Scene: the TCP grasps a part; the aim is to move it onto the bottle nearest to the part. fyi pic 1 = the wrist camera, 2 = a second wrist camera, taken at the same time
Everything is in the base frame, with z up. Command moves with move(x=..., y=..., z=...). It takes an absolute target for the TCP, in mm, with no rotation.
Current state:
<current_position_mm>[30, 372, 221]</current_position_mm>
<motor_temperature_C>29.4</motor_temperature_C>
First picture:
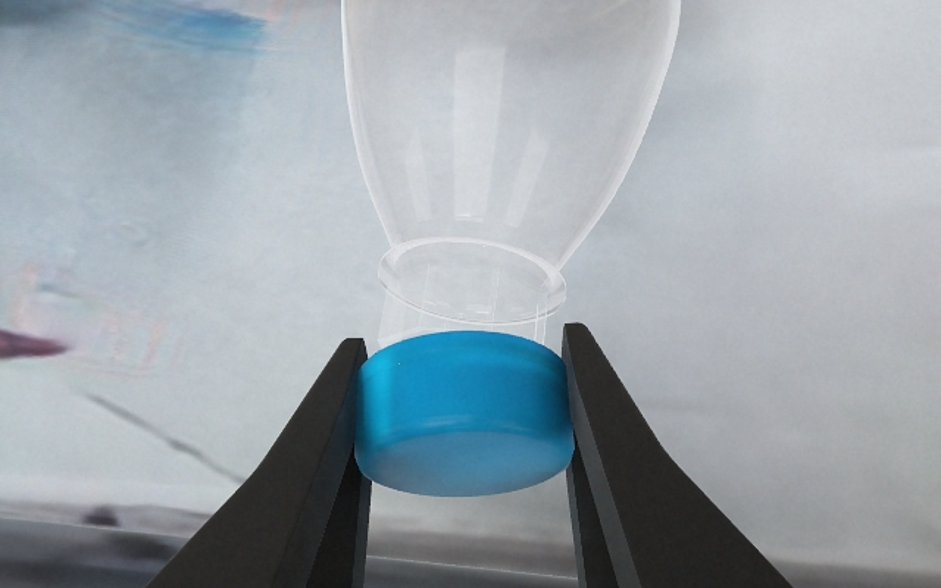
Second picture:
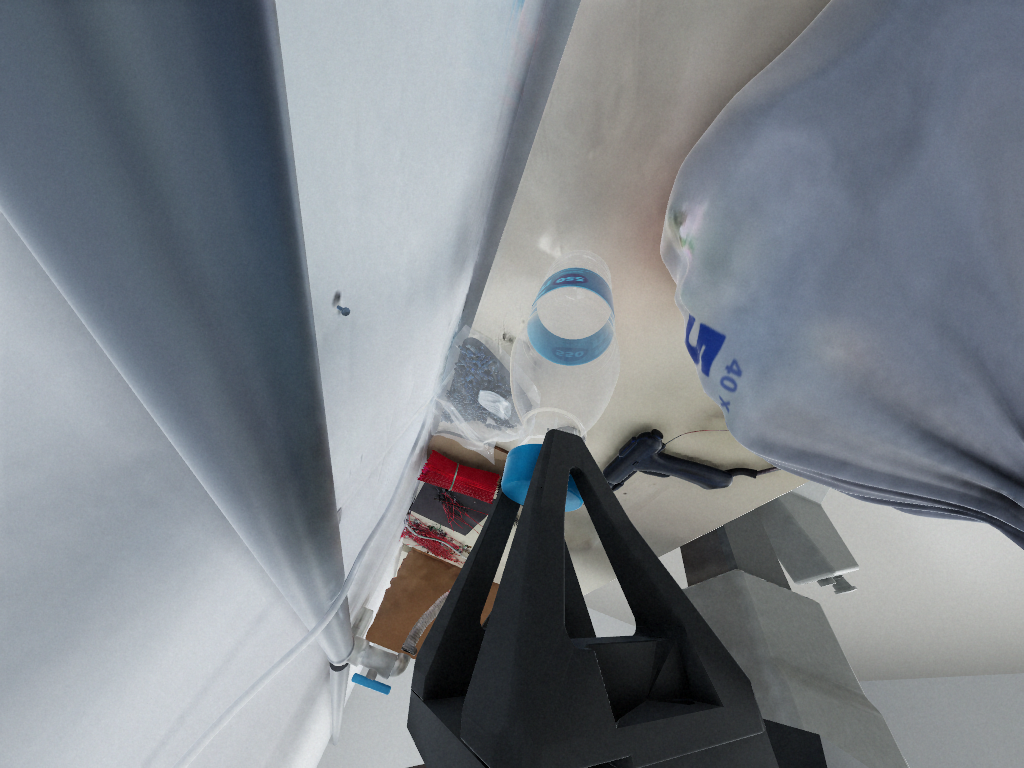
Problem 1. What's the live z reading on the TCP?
221 mm
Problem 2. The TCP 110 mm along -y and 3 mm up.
move(x=30, y=262, z=224)
